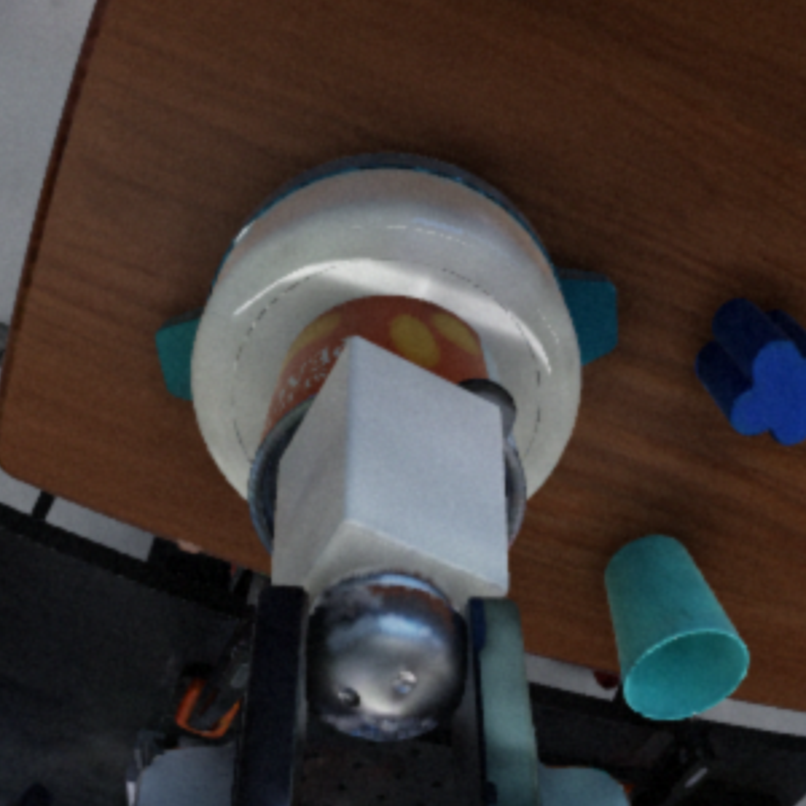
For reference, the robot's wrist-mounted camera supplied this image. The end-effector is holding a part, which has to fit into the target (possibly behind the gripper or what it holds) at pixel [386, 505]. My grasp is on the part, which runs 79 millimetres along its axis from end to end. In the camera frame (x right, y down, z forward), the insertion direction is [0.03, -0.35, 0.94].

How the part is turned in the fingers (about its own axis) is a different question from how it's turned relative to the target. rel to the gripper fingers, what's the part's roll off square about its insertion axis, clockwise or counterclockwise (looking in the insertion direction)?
clockwise
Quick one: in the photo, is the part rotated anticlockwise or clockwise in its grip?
It's rotated clockwise in its grip.
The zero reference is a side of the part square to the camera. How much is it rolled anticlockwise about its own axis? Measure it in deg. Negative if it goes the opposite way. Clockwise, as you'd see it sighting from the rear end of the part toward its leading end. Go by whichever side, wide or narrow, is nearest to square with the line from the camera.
-28
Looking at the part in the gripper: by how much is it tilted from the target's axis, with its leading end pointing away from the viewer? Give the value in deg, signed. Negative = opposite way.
2
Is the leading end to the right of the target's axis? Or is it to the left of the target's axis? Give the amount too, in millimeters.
0.0 mm
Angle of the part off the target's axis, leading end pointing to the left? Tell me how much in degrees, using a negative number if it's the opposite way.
0
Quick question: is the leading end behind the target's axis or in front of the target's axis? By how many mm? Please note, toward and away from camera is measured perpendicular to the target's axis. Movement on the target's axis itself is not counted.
in front, 22.3 mm
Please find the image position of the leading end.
(388,435)
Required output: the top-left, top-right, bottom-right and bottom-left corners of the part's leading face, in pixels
(352,330), (502,405), (420,527), (277,462)
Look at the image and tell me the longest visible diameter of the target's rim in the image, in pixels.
249 px
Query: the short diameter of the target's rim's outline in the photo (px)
202 px
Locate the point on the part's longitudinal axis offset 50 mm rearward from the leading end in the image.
(386,583)
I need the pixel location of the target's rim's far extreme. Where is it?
(384,599)
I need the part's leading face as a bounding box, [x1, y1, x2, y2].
[277, 330, 502, 527]
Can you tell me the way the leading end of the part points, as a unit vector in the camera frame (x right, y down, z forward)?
[0.02, -0.32, 0.95]
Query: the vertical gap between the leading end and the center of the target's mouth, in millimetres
5.9 mm
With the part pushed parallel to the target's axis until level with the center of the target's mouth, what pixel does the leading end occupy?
(388,421)
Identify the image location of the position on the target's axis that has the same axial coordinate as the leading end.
(386,520)
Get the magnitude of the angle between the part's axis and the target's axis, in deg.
2°
